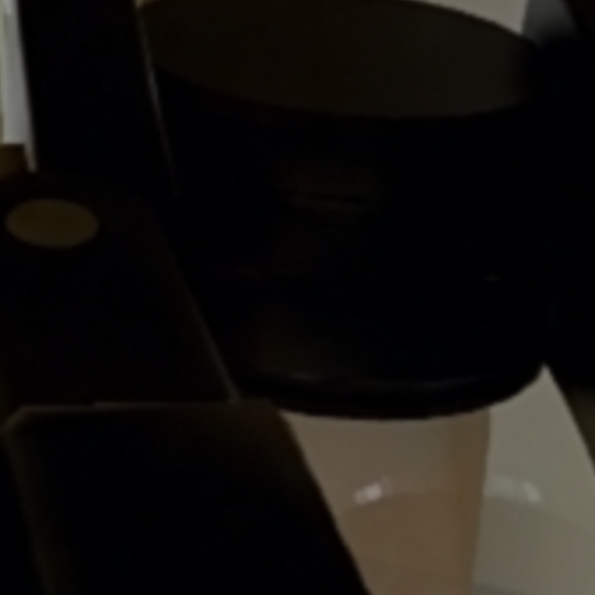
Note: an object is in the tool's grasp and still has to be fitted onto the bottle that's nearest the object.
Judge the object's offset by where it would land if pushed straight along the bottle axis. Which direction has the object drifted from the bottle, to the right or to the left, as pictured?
It has drifted to the right.

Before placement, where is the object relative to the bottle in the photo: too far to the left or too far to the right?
It's too far to the right.

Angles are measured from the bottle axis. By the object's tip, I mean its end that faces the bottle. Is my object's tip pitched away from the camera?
No.

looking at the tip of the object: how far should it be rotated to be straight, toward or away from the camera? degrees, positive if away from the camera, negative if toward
+14°
